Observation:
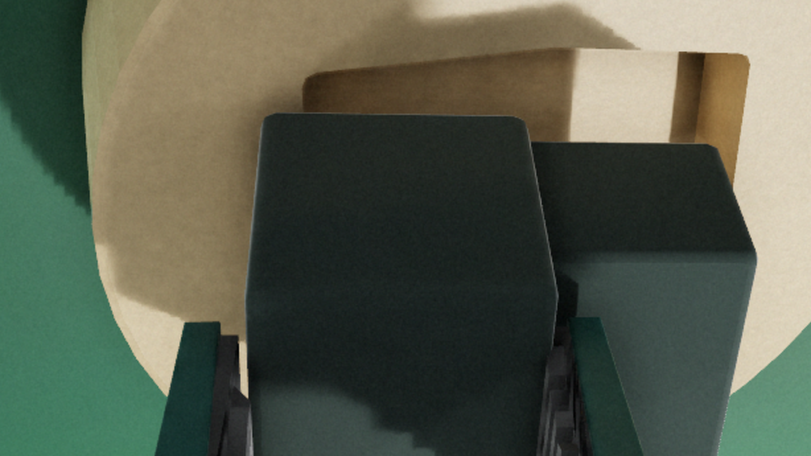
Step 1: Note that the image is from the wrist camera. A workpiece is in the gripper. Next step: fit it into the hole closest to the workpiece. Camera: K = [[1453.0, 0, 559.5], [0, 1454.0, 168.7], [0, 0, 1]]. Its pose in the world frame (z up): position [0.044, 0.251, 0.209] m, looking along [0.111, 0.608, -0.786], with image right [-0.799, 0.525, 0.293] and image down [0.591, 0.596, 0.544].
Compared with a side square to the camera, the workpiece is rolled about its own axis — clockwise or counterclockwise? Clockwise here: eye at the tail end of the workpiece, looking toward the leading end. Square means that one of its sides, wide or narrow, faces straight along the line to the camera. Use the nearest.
Clockwise

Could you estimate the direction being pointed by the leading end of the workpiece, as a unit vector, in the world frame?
[-0.15, 0.10, -0.98]

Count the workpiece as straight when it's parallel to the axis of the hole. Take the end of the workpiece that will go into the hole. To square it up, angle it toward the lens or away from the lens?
Toward the lens

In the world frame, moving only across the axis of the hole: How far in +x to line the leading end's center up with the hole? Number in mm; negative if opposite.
-8.2

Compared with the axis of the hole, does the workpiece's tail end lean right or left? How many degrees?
Left, 10°

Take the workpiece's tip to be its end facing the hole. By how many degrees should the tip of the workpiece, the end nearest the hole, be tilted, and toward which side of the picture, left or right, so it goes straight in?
10° to the left

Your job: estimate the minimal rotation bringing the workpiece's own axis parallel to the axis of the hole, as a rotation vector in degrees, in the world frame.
[-6, -8, 0]

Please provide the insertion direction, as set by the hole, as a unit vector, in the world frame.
[0.00, 0.00, -1.00]

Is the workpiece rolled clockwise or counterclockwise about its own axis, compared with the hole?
Clockwise

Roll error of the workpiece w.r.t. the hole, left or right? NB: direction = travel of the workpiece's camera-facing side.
Right

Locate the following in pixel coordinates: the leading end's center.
[487, 248]

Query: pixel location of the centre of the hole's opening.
[531, 195]

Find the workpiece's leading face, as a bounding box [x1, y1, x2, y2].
[261, 108, 714, 372]

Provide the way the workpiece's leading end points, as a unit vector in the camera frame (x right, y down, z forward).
[-0.12, -0.56, 0.82]

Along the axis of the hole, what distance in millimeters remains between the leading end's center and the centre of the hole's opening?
9.4 mm

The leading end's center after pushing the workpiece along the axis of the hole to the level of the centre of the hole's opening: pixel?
[471, 211]

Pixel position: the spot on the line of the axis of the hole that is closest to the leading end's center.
[549, 232]

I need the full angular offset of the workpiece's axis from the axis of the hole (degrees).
10°
